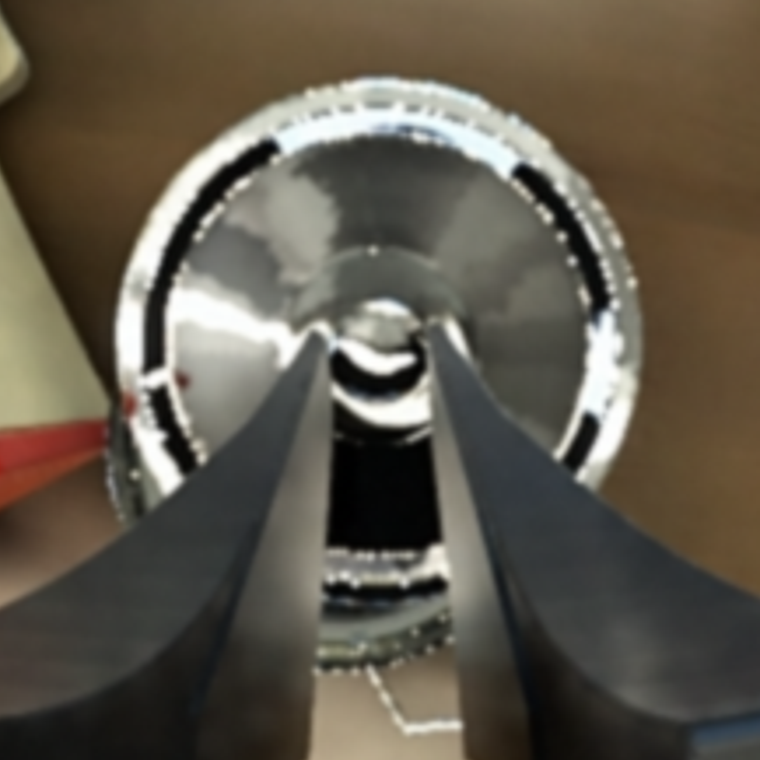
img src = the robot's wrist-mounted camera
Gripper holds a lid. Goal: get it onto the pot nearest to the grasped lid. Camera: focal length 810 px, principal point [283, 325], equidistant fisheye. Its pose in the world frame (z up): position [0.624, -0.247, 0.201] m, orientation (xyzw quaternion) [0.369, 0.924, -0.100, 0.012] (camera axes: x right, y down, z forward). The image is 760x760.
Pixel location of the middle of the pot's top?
[335, 440]

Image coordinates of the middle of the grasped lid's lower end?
[378, 348]

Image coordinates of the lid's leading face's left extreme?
[156, 351]

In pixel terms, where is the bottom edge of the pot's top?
[335, 674]

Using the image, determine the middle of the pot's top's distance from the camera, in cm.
17.1 cm

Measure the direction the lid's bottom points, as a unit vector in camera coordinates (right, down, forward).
[0.13, -0.05, 0.99]

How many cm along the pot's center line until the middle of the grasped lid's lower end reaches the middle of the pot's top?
Can't tell exactly from nearly end-on: roughly 1.40 to 3.20 cm. A side view would settle it.

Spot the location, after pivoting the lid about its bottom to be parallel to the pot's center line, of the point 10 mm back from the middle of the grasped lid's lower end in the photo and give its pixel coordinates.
[379, 340]

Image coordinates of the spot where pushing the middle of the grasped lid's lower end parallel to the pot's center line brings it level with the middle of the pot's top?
[376, 364]

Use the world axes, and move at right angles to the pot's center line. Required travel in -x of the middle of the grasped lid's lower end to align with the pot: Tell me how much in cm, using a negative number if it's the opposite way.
-1.73

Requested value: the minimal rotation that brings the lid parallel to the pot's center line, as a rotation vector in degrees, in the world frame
[8, -10, 0]

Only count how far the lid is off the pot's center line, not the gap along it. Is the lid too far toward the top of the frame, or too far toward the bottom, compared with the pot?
Too far toward the top

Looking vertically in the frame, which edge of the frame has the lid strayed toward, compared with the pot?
The top edge

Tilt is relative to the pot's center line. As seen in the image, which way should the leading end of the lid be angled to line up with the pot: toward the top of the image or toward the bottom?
bottom

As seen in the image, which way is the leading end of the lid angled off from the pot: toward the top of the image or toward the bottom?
top

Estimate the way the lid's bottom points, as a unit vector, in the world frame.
[-0.18, -0.14, -0.97]
